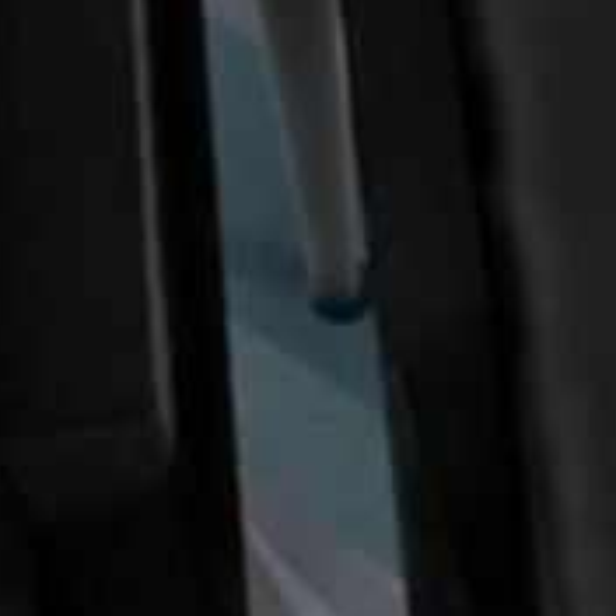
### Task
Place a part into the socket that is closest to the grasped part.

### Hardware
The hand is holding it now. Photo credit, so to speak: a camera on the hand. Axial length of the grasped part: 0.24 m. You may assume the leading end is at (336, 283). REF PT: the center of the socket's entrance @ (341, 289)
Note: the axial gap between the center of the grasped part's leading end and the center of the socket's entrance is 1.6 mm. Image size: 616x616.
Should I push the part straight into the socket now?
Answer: Not yet. Tilt the part's back end 13 deg further from the camera, pivoting on its leading end. Then slide it straight in.
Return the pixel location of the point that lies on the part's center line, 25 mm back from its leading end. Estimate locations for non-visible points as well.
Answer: (326, 217)
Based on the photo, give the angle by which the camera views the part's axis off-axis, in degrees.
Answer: 13
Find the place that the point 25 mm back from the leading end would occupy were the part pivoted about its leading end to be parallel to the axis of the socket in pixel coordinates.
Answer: (320, 157)
